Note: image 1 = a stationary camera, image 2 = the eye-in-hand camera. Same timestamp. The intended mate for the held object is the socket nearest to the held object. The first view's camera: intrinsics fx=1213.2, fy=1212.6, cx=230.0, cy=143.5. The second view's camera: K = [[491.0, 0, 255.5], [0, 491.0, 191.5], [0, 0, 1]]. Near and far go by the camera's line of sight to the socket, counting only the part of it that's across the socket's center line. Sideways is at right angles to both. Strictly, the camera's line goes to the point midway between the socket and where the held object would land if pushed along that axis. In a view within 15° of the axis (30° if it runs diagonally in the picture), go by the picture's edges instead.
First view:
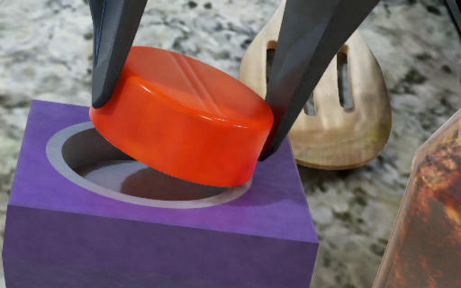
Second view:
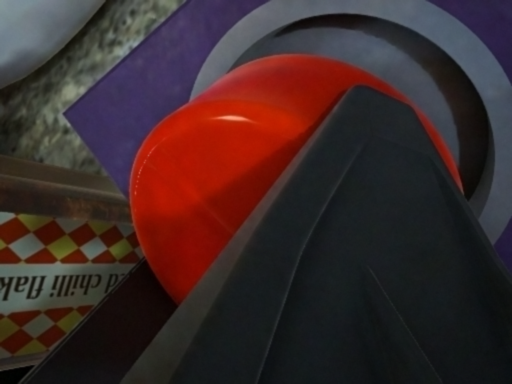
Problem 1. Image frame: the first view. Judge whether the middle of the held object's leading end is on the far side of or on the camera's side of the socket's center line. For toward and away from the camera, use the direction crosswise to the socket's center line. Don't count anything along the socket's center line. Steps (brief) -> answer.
The first view: leading end at (171, 142), socket at (150, 160)
The second view: leading end at (310, 197), socket at (336, 165)
Let g be the gap along the axis, d the offset away from the first view's camera, and s the offset to the right in the first view
s ≈ 5.7 mm
In the first view it looks 6.9 mm out along the axis: 0.92 g + 0.4 d = 6.9
In the second view it looks -1.6 mm across the axis (right is positive): 0.81 d - 0.58 s = -1.6
Solving: g = 6.6 mm, d = 2.1 mm
Answer: far side
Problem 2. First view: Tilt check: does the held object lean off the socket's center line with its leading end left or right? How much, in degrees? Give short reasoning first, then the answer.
Leading end at (171, 142)
20 mm back along its center line: (193, 88)
If it were straight, that would be at (180, 85)
The difference has a component of 13.4 px right
At about 3.12 px/mm, that's 13.4 / 3.12 = 4.3 mm
Its rear end leans asin(4.3 / 20) = 12° that way, so its leading end points left
Answer: 12 deg left
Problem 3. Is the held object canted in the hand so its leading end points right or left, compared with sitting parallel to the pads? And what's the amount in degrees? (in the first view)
1 deg right
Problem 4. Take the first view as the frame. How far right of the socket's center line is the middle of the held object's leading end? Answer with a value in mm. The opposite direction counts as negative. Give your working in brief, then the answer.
Leading end at (171, 142), socket at (150, 160)
Gap along the axis ≈ 6.6 mm
Pushed straight in, it lands at (168, 161)
Its miss has a component of 17.5 px right
Scale that way ≈ 3.06 px/mm
Offset = 17.5 / 3.06 = 5.7 mm
Answer: 5.7
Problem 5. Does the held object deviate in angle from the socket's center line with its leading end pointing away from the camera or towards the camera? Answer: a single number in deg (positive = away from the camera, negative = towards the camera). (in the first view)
-2
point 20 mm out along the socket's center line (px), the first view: (159, 104)
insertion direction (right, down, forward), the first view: [-0.17, 0.91, 0.38]
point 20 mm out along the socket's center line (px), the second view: (314, 206)
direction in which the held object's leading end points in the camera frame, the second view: [0.47, -0.50, 0.73]
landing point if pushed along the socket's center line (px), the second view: (317, 184)
